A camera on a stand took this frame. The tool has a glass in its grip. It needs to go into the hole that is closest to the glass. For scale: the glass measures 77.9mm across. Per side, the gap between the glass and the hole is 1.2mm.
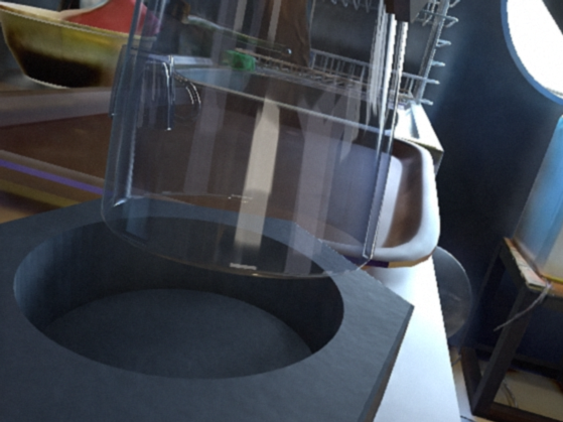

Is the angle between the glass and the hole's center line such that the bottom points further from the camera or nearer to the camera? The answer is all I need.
nearer
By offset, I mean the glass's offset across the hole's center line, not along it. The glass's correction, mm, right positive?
-10.9 mm
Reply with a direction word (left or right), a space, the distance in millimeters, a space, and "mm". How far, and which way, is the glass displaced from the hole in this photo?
right 10.9 mm
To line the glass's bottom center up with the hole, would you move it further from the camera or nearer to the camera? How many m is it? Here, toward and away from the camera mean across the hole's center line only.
0.0187 m nearer
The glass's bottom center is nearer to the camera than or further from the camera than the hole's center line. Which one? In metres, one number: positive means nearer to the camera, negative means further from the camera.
-0.0187
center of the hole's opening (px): (195, 276)
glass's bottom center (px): (244, 229)
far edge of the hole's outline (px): (209, 221)
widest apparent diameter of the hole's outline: 332 px
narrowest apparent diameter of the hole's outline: 159 px
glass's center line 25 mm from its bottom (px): (257, 145)
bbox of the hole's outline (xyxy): [14, 217, 344, 378]
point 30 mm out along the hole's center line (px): (211, 167)
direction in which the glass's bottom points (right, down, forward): [-0.20, 0.94, 0.26]
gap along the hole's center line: 0.0079 m
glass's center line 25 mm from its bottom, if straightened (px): (258, 147)
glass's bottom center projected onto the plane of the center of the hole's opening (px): (239, 252)
